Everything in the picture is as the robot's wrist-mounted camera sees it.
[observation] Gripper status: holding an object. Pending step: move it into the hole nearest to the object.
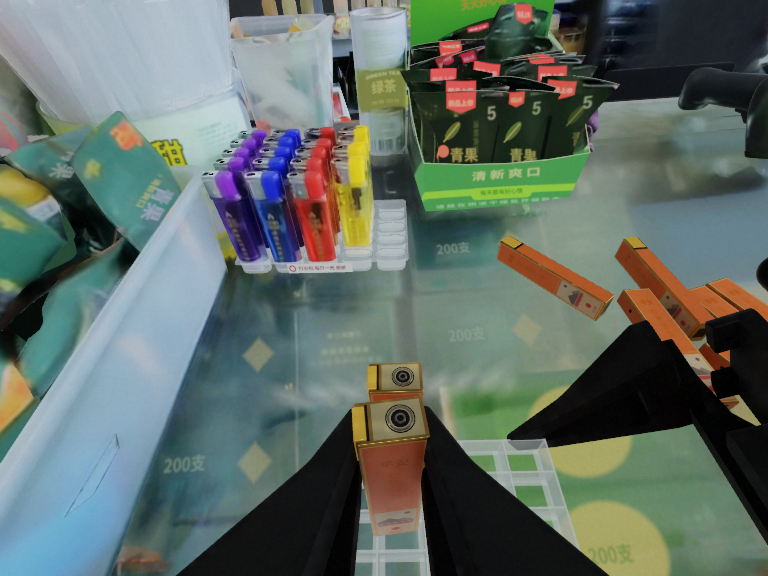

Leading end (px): (394, 517)
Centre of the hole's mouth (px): (401, 529)
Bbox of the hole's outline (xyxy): [378, 510, 425, 549]
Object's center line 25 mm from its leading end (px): (393, 496)
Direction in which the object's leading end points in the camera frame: [0.03, 0.72, 0.69]
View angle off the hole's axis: 11.7°
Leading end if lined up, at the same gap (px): (401, 525)
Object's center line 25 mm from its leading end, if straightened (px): (392, 498)
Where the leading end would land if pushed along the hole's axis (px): (394, 522)

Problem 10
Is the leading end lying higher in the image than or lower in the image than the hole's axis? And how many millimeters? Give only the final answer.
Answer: 2.6 mm higher

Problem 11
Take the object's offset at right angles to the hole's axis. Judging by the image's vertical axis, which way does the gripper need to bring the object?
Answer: Down

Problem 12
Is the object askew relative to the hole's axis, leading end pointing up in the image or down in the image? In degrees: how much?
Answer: 1.2° down

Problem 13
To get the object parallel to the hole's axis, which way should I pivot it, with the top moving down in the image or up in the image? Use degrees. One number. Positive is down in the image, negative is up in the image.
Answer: 1.2

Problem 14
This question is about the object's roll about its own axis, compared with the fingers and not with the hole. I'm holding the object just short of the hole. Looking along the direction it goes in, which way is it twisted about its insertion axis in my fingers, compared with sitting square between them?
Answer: Counterclockwise

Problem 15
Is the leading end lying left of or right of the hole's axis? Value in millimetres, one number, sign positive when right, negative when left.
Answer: -2.7

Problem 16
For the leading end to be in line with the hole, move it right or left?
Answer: Right

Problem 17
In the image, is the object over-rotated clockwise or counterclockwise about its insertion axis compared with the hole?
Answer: counterclockwise
